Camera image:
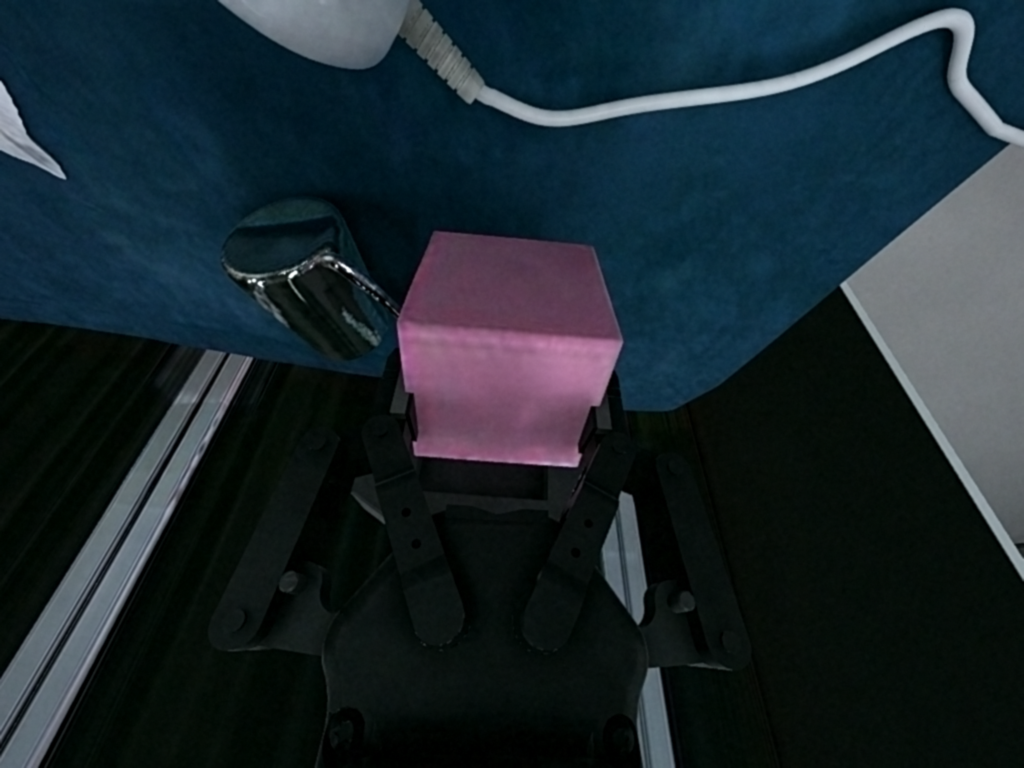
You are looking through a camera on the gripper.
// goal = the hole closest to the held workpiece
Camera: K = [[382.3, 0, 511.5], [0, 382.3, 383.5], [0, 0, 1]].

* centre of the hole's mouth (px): (486, 435)
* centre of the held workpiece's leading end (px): (499, 403)
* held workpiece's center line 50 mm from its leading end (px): (509, 319)
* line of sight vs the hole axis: 26°
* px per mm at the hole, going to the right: 1.8
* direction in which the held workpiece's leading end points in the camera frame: [-0.10, 0.72, 0.69]
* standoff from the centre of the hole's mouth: 35.5 mm
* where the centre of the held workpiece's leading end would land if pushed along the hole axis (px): (495, 435)
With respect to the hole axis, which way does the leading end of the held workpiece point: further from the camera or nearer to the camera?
nearer
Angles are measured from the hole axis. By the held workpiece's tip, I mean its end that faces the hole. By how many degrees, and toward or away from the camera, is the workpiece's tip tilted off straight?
13 degrees, toward the camera.
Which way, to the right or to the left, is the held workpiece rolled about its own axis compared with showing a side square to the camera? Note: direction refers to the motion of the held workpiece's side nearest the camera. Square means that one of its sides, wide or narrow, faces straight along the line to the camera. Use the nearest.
right
